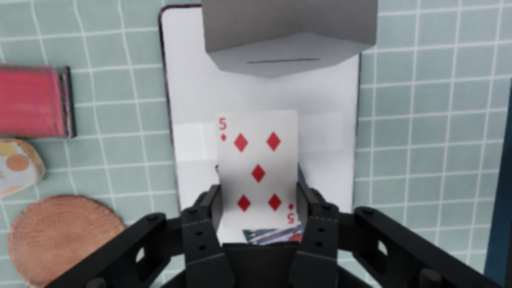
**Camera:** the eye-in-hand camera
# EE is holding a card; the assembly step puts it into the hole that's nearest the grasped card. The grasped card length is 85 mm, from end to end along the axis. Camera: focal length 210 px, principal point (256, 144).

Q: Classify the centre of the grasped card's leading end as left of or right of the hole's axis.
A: left
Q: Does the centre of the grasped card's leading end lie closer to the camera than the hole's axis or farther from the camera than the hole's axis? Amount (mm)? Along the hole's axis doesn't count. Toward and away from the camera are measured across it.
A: Can't tell exactly from this view: probably between 30.0 mm closer and 16.0 mm closer. A closer look or another angle would help.
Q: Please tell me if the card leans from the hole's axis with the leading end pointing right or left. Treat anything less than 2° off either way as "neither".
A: neither
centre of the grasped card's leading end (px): (256, 111)
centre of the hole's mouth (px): (283, 60)
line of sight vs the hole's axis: 78°
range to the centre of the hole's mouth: 16.4 cm
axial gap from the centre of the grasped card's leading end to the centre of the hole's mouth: 34.6 mm
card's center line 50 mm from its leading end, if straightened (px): (259, 183)
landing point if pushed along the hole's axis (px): (253, 55)
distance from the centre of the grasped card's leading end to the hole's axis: 28.7 mm
